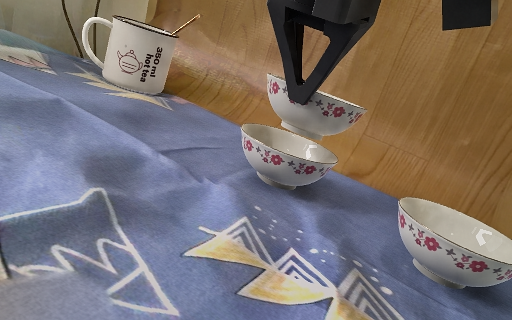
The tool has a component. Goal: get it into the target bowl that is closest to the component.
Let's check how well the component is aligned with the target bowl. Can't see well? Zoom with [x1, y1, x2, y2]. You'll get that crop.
[190, 20, 410, 240]
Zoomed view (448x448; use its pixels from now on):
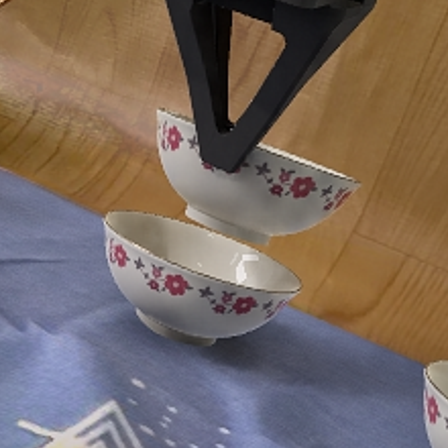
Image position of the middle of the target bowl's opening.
[203, 248]
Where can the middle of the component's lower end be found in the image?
[226, 228]
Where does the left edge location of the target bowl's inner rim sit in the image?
[109, 214]
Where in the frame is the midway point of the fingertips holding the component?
[217, 164]
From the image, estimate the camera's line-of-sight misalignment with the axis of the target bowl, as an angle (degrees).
78
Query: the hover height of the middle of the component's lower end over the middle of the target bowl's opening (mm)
12.2
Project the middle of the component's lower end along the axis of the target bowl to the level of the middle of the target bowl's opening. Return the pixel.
[216, 254]
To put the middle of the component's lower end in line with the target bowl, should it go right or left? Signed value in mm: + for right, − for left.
-6.3
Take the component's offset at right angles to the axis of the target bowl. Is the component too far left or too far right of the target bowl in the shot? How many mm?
Right, 6.3 mm
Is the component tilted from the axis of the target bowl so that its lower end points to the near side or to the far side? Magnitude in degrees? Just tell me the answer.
3° to the near side
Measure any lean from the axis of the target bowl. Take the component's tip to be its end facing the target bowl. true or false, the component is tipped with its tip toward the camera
true
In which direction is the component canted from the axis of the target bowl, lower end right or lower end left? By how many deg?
1° left
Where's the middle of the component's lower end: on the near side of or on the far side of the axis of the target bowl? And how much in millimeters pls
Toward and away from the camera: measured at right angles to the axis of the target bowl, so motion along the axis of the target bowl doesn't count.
Hard to tell from this view: probably between 12.0 mm to the near side and 6.0 mm to the far side. I'd look again from closer, or from another side.
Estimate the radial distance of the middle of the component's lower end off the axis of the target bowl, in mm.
6.5
